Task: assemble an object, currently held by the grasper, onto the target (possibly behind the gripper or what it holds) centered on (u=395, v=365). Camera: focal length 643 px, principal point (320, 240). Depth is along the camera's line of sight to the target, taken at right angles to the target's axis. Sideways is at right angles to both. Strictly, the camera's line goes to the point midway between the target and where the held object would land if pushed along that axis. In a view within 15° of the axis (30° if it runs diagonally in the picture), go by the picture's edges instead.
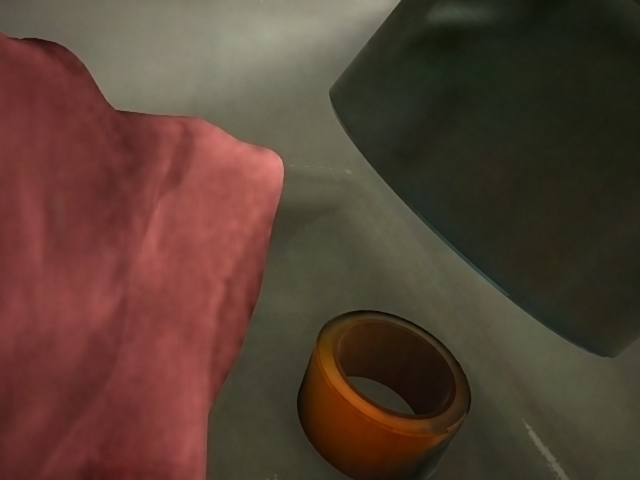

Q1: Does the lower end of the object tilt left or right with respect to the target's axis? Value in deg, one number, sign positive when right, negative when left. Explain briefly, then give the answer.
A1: Lower end at (473, 213)
30 mm back along its center line: (573, 112)
If it were straight, that would be at (530, 91)
The difference has a component of 50.2 px right
At about 4.95 px/mm, that's 50.2 / 4.95 = 10.1 mm
Its rear end leans asin(10.1 / 30) = 20° that way, so its lower end points left
Answer: -20
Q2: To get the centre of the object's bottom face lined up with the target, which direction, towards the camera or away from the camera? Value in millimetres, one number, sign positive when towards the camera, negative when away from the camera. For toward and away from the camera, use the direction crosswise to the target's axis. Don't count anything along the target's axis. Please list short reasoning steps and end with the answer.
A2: Lower end at (473, 213), target at (395, 365)
Gap along the axis ≈ 54.0 mm
Pushed straight on, it lands at (397, 377)
Its miss has a component of 9.5 px towards the camera
Scale that way ≈ 2.37 px/mm
Offset = 9.5 / 2.37 = 4.0 mm
Answer: -4.0
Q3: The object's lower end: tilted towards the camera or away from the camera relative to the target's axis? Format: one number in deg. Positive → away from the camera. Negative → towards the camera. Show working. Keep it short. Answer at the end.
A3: If it were straight, the object would be seen about 65° from end-on
It's seen about 81° from end-on
Its rear end leans 81 - 65 = 16° away from the camera, so its lower end points towards the camera
Answer: -16
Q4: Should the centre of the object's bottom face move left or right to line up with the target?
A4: left
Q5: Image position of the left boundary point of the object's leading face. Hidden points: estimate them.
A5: (335, 86)
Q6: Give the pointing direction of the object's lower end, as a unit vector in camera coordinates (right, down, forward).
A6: [-0.63, 0.70, 0.35]
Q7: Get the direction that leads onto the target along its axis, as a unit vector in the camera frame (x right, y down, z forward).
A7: [-0.26, 0.81, 0.53]
